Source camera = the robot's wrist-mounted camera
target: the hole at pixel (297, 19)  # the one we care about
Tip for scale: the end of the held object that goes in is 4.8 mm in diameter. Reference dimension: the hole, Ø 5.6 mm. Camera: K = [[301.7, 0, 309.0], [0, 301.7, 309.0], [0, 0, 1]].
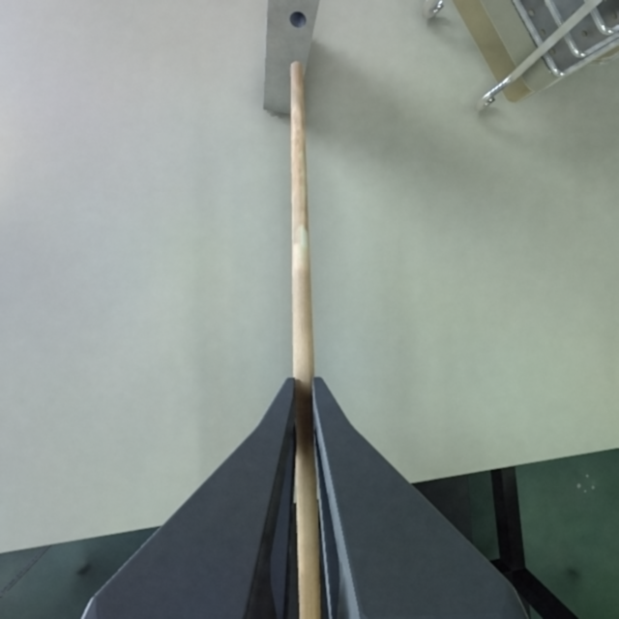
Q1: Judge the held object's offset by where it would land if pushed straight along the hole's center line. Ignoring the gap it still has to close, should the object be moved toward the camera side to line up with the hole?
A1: Yes
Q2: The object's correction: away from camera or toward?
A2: Toward the camera.
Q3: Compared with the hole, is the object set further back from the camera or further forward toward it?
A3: Further back
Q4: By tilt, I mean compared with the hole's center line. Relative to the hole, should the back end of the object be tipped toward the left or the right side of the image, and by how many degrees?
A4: Toward the left side, 4 degrees
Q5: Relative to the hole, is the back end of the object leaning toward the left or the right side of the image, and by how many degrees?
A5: Toward the right side, 4 degrees
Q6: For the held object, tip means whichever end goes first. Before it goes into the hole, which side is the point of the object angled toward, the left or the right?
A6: It's angled toward the left.
